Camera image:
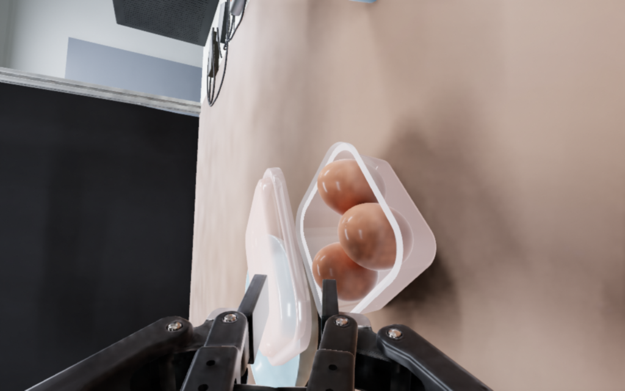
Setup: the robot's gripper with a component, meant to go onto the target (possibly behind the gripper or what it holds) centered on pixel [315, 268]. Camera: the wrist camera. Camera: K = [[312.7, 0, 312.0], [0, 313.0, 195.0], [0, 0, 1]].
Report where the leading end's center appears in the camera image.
(277, 267)
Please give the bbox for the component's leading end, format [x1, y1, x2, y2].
[256, 151, 319, 369]
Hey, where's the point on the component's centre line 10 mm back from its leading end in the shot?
(261, 269)
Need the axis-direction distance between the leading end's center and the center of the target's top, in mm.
26 mm
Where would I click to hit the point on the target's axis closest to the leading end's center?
(277, 270)
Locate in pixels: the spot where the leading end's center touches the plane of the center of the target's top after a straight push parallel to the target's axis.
(314, 265)
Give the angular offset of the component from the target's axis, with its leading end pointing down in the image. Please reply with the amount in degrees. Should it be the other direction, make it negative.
-4
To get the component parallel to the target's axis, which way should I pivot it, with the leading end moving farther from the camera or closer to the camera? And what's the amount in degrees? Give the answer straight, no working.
Farther, 8 degrees
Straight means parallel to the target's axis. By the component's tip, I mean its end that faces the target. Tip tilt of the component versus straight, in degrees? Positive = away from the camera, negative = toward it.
-8°
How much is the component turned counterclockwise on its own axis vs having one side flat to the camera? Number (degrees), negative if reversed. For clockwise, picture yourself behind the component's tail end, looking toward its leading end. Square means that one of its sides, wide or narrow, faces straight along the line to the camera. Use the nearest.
20
